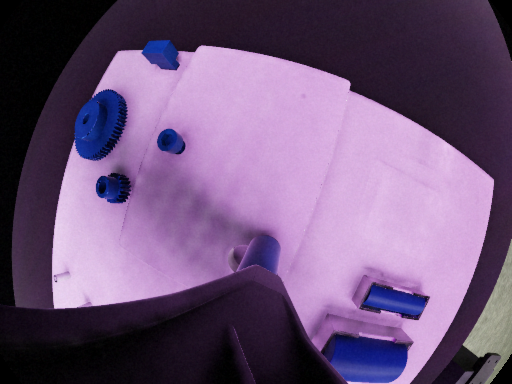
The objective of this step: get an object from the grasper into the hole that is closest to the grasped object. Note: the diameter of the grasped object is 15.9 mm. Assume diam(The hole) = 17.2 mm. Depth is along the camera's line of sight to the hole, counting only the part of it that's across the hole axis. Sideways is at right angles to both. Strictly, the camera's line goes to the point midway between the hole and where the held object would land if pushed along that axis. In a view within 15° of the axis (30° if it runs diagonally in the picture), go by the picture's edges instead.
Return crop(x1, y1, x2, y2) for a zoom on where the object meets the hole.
crop(200, 180, 340, 320)
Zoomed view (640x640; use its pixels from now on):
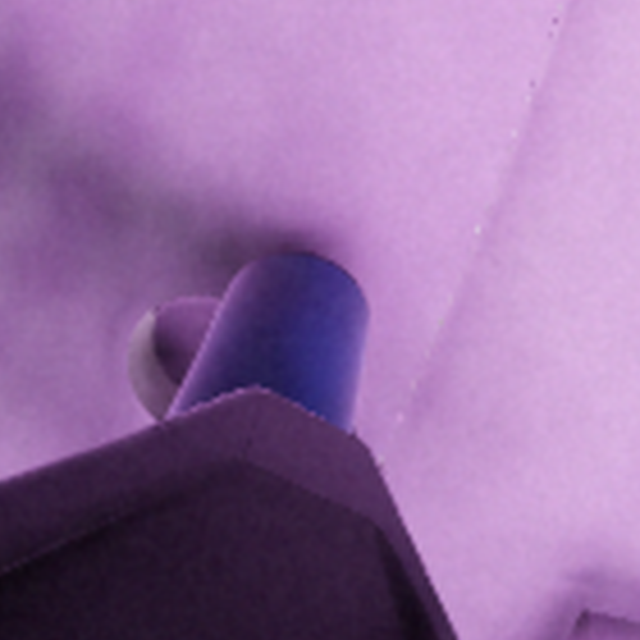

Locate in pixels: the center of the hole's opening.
(199, 367)

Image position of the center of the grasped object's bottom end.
(297, 315)

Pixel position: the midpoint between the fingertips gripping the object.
(220, 484)

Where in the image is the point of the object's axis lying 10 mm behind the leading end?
(282, 362)

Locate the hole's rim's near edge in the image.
(231, 303)

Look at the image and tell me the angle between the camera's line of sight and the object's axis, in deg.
28.8 deg

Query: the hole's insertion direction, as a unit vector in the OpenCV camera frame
[0.11, 0.06, 0.99]

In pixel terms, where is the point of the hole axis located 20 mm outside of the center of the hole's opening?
(164, 420)

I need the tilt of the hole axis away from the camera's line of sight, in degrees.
18.2 deg

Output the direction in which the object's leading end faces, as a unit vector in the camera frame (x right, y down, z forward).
[0.18, -0.21, 0.96]

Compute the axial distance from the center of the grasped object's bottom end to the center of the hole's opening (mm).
5.9 mm

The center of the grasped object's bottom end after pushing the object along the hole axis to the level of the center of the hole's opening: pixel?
(300, 304)

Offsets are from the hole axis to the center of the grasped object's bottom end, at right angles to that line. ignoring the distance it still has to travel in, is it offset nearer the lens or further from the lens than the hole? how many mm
nearer the lens, 12.2 mm

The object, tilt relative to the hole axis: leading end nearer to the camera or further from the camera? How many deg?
Nearer, 15.6 deg

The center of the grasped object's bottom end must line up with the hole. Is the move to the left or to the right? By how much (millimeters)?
Left, 7.1 mm
